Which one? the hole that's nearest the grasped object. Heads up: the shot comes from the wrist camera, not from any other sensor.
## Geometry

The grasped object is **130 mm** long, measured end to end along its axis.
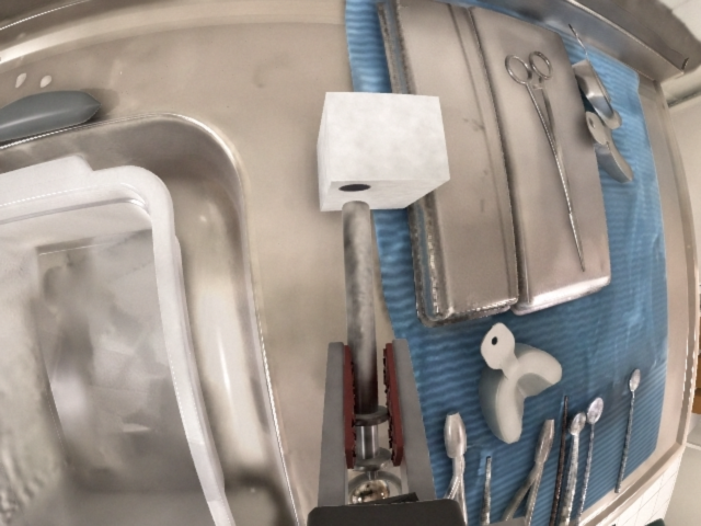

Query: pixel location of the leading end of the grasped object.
(355, 203)

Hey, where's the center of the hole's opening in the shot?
(354, 187)

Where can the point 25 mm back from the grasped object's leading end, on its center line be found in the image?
(359, 271)

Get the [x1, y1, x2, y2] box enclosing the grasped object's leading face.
[341, 199, 369, 206]

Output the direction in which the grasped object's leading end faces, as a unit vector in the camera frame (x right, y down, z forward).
[-0.06, -0.99, 0.11]

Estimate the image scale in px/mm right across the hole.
2.6

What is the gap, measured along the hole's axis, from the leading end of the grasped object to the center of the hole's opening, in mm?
7.6

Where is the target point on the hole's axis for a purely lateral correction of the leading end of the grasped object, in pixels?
(356, 207)

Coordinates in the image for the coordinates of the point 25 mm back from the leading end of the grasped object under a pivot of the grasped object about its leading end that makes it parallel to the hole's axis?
(360, 271)

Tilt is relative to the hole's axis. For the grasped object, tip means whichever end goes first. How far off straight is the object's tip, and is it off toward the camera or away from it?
4.9°, away from the camera

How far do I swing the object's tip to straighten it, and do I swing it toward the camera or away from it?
4.9°, toward the camera

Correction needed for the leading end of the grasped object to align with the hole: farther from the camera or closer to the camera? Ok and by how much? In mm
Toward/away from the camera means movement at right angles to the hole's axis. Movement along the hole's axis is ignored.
8.2 mm farther

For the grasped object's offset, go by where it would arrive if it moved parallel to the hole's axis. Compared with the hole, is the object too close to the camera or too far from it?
Too close
